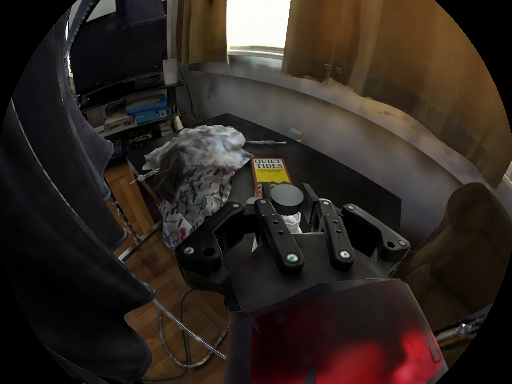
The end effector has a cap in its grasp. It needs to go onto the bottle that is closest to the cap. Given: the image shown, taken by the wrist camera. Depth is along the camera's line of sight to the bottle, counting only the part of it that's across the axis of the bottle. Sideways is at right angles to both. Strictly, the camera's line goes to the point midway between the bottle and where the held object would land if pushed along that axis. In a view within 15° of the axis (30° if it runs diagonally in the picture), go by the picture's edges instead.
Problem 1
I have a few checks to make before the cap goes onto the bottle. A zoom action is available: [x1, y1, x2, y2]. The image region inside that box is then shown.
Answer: [230, 160, 330, 260]
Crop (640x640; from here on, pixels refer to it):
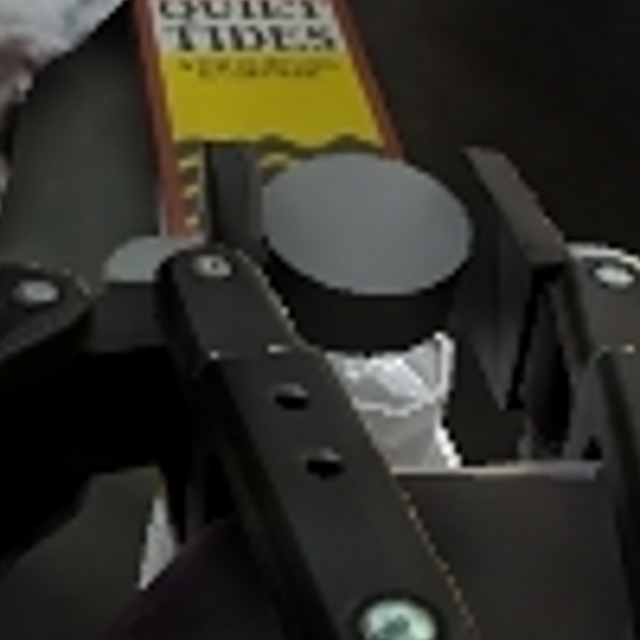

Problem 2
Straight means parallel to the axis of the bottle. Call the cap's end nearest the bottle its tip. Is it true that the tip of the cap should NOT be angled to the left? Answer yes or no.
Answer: no

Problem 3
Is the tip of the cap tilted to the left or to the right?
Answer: The tip is tilted to the right.

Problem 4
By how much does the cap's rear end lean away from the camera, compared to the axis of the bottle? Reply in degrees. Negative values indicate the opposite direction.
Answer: +3
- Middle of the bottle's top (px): (379, 352)
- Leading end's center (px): (354, 282)
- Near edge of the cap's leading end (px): (327, 352)
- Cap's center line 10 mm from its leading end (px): (363, 230)
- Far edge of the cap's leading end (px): (376, 220)
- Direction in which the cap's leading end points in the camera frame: [-0.03, 0.77, 0.64]
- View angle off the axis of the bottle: 41°
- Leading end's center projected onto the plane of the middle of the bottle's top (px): (334, 342)
